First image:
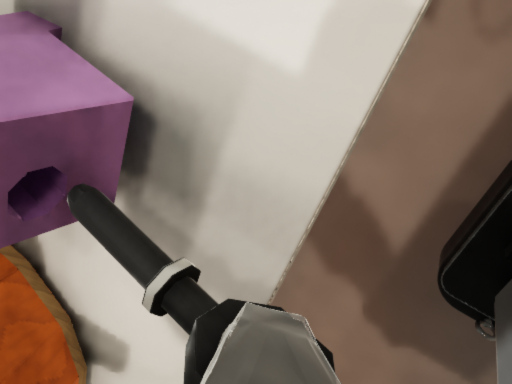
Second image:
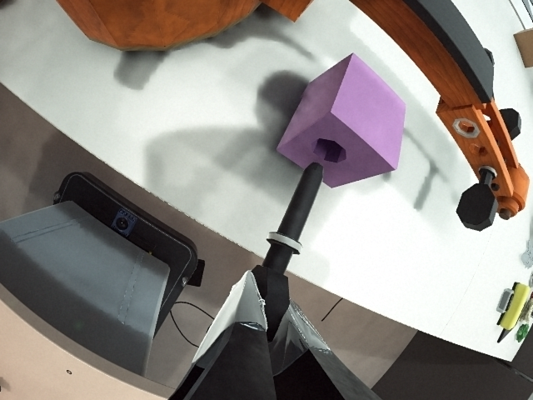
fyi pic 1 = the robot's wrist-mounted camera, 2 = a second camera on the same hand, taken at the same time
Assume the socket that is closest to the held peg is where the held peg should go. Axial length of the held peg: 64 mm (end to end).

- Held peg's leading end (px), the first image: (76, 192)
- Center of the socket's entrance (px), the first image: (38, 194)
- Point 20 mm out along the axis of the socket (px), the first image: (96, 254)
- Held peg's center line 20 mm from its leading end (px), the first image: (136, 251)
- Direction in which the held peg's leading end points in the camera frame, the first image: [-0.72, -0.56, 0.41]
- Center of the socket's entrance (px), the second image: (328, 151)
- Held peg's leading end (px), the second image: (317, 165)
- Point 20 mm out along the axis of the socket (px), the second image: (309, 201)
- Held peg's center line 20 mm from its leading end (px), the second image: (297, 214)
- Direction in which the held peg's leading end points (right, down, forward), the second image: [0.41, -0.86, 0.31]
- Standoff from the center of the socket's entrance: 4 mm
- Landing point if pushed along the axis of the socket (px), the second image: (320, 157)
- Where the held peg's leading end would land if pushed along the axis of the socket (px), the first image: (66, 182)
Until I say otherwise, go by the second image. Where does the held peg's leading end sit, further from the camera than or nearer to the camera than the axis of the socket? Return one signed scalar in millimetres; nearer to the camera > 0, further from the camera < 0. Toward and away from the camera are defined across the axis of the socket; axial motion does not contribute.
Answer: -6
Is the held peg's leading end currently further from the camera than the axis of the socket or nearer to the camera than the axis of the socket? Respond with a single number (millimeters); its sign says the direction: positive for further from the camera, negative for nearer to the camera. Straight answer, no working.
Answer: 6
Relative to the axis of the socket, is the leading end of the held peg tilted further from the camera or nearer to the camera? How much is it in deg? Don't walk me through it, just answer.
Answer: 0 degrees
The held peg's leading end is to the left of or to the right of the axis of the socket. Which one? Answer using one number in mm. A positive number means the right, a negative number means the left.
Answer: -2
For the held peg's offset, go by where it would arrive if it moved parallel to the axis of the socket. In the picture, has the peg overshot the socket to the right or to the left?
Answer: It has overshot to the left.
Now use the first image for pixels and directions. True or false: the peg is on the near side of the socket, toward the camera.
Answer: False
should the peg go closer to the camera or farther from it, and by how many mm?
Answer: closer to the camera, 3 mm
